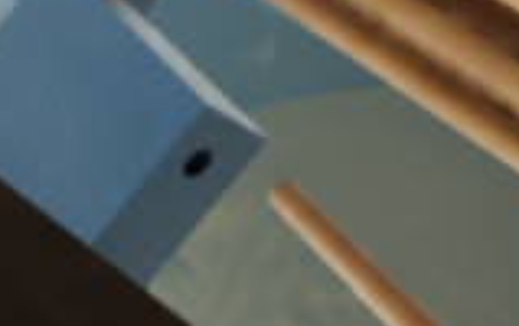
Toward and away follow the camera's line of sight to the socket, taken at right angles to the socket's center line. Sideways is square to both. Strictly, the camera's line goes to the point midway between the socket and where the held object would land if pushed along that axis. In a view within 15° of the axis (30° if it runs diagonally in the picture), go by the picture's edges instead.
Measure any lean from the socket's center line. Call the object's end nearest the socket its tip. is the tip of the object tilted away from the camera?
no
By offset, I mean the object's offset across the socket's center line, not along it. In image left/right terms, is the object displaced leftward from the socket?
No
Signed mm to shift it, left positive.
7 mm
